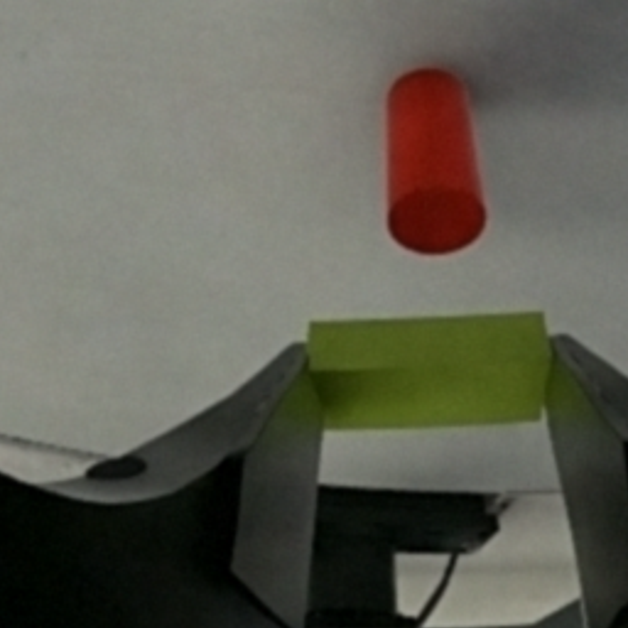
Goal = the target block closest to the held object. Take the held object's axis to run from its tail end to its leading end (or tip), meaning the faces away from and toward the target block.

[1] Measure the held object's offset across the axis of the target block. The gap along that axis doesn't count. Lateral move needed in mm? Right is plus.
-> 4 mm
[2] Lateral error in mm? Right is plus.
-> -4 mm
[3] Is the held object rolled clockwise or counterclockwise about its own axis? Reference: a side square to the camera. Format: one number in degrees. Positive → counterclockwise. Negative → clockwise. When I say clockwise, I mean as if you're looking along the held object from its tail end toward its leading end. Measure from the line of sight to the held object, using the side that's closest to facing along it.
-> +1.0
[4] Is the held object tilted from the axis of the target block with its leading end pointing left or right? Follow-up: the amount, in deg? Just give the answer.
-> 1.3° right
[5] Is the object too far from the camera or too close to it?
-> Too far from the camera, by 11 mm.
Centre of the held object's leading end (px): [428, 351]
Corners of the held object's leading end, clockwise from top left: [308, 320], [543, 310], [534, 375], [326, 384]
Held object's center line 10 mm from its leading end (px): [429, 388]
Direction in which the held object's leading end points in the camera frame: [-0.04, -0.68, 0.74]
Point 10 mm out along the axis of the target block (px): [439, 254]
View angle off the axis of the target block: 46.0°
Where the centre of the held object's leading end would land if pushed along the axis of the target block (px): [422, 253]
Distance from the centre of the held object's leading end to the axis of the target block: 11 mm
